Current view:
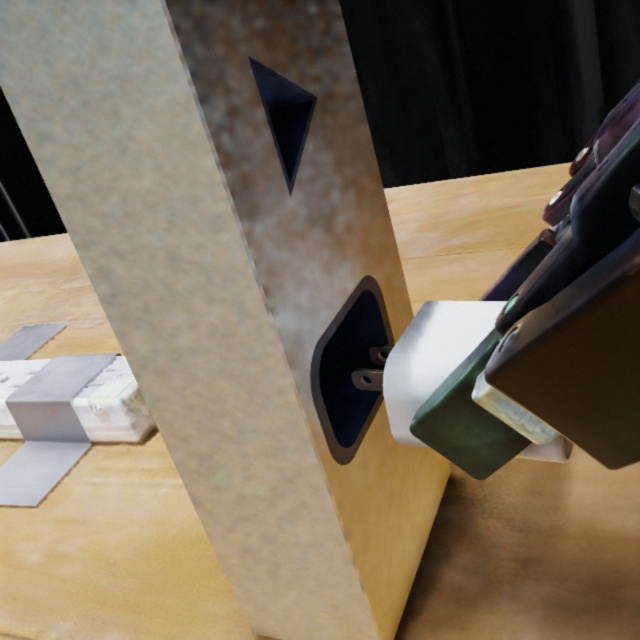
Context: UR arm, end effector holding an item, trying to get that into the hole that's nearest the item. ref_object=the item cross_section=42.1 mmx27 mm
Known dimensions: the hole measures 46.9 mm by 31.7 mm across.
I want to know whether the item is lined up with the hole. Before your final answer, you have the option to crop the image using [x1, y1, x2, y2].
[250, 270, 520, 540]
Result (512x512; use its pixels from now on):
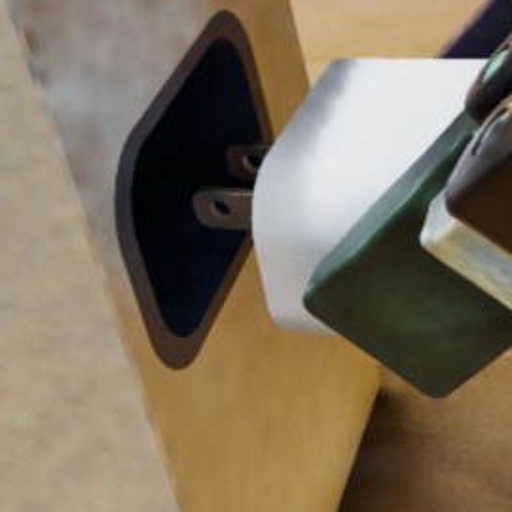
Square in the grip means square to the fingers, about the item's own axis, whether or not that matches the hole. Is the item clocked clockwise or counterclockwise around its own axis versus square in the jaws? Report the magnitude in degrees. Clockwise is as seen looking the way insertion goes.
Clockwise, 1°
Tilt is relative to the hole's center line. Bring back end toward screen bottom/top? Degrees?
Toward screen top, 4°
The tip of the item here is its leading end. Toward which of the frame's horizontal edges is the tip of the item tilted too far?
Toward the top edge
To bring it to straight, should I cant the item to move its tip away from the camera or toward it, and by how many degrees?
Tip toward the camera, 2°
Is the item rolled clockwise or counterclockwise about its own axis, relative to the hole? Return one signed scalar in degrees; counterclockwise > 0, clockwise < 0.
-1
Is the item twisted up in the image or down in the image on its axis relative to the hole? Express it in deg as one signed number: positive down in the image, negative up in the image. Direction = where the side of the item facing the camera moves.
-1
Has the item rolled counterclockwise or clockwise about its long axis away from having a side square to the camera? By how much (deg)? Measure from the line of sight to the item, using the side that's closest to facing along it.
Counterclockwise, 34°
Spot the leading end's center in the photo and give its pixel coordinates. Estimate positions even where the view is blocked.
[212, 182]
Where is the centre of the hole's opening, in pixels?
[205, 180]
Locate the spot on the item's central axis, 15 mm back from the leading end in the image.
[307, 188]
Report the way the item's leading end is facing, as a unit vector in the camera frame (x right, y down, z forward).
[-0.87, -0.02, 0.49]
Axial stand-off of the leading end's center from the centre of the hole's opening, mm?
1.0 mm
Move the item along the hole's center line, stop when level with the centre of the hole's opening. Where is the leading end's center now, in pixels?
[206, 182]
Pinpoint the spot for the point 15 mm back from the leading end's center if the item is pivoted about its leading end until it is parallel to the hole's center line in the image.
[308, 181]
